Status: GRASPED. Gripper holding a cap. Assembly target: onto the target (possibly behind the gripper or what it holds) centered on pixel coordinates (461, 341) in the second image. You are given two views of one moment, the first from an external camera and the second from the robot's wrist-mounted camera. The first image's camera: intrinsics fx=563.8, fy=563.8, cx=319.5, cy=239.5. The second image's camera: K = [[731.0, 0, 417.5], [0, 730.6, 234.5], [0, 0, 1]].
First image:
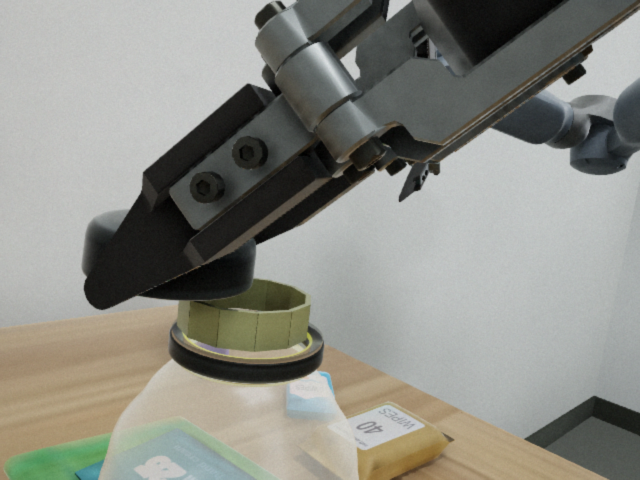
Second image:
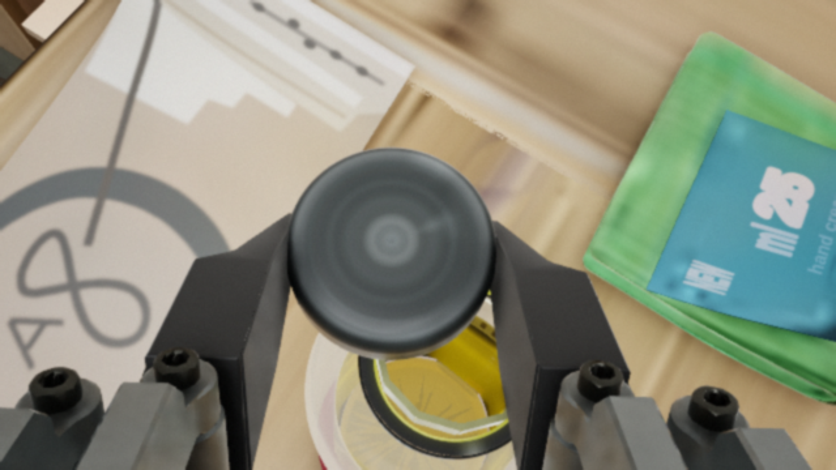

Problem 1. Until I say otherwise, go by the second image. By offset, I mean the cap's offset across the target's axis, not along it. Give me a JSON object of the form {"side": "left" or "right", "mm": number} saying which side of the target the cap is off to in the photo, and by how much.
{"side": "left", "mm": 14.5}

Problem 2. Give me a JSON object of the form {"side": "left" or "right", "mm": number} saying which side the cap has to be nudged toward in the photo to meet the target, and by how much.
{"side": "right", "mm": 14.5}

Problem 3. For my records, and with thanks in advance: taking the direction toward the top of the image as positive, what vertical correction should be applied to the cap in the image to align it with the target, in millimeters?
-15.5 mm

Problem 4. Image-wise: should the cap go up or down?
Down

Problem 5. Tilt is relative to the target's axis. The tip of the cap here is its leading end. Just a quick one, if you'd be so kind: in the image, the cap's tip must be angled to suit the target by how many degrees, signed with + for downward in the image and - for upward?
+2.9°

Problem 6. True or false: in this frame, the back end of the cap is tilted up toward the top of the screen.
False
